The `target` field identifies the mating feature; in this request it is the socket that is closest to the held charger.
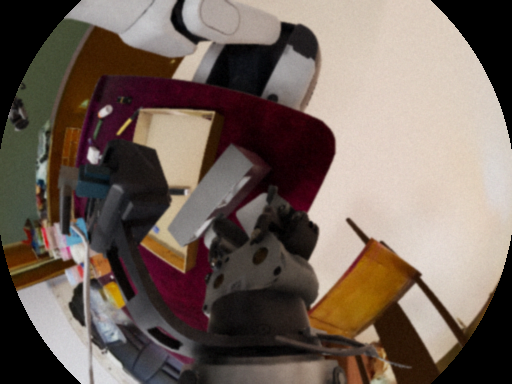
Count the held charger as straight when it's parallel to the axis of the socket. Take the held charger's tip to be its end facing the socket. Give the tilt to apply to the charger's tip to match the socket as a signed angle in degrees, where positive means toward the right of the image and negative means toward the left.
-10°
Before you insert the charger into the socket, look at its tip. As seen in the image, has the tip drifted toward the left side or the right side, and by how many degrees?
The right side, 10 degrees
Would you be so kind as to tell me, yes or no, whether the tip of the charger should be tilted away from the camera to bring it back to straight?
No
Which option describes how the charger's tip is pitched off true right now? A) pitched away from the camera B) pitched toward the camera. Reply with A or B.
A
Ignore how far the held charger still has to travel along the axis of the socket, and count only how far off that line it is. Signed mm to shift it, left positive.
6 mm
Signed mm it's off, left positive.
-6 mm
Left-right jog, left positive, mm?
6 mm
